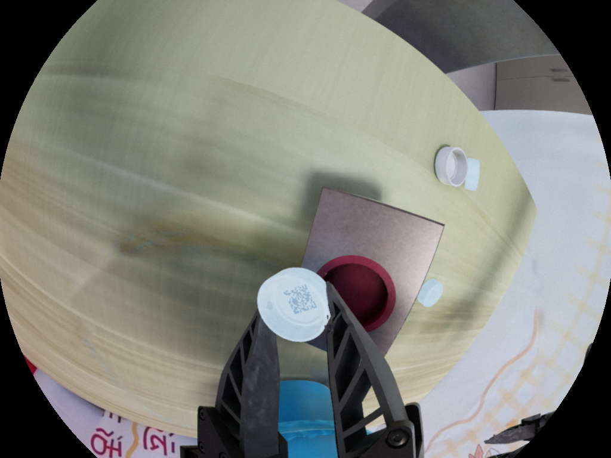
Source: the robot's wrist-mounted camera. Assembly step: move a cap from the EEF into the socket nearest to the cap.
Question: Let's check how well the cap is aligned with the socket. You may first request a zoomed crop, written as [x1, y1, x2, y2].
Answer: [200, 180, 440, 420]
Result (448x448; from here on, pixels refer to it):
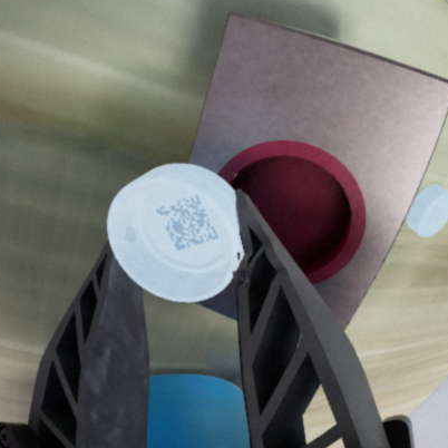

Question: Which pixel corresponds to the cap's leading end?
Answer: (188, 222)

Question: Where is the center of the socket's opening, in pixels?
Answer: (284, 219)

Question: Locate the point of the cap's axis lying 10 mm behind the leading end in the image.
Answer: (172, 239)

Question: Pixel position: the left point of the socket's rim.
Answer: (220, 212)

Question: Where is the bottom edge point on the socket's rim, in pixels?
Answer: (279, 276)

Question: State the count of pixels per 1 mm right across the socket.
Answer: 3.7

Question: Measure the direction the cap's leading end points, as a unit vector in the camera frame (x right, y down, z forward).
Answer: [0.35, -0.11, 0.93]

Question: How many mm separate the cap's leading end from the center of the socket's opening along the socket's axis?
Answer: 13.6 mm

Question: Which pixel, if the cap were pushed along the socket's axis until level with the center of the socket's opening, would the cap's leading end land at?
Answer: (206, 203)

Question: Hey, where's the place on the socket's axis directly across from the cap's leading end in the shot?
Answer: (274, 242)

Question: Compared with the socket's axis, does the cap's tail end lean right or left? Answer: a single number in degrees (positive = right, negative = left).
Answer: +1

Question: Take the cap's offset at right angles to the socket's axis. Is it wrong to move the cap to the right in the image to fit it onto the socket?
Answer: No

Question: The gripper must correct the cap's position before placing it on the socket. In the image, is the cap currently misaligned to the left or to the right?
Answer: To the left

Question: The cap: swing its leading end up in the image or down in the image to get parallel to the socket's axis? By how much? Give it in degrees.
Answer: Down, 1 deg

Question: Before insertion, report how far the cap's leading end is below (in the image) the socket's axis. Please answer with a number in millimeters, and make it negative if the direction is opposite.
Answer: -2.1
